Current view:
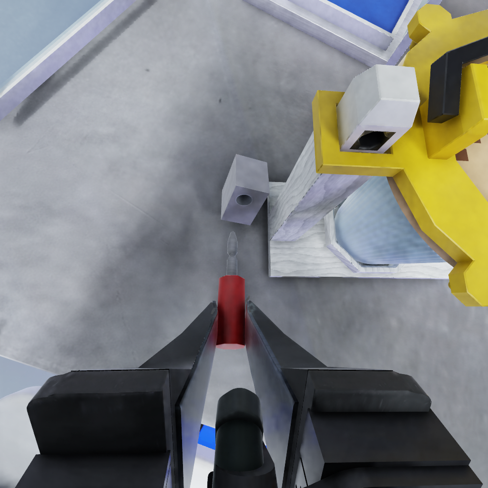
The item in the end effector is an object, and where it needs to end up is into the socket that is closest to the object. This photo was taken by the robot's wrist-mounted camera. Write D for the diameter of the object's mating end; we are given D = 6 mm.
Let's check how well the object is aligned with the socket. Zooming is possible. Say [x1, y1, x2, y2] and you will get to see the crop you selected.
[180, 150, 310, 280]
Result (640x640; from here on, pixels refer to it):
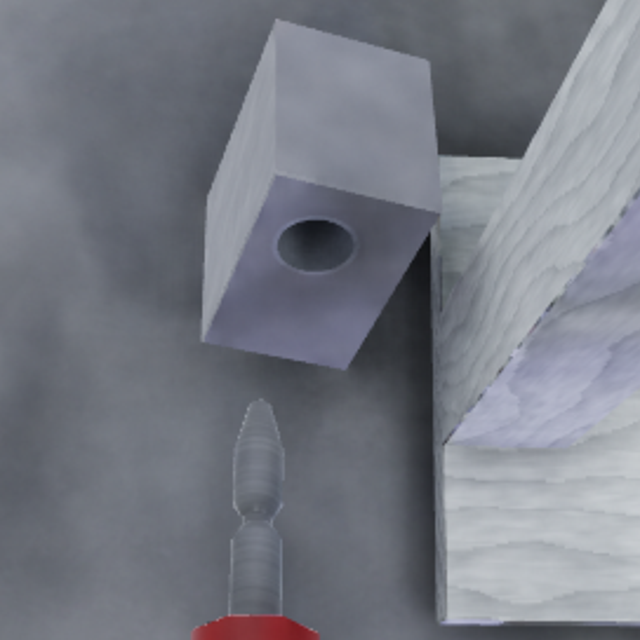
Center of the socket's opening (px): (315, 246)
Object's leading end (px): (260, 404)
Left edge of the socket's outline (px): (276, 246)
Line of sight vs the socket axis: 48°
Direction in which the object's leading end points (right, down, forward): [0.00, -0.85, 0.53]
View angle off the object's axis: 55°
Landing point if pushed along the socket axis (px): (261, 268)
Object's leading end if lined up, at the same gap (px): (318, 383)
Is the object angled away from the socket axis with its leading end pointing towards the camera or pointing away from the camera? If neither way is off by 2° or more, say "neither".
neither
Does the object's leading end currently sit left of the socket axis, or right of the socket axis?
Left
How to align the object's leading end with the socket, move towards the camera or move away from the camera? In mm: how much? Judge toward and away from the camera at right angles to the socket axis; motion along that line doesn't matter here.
Towards, 4.4 mm
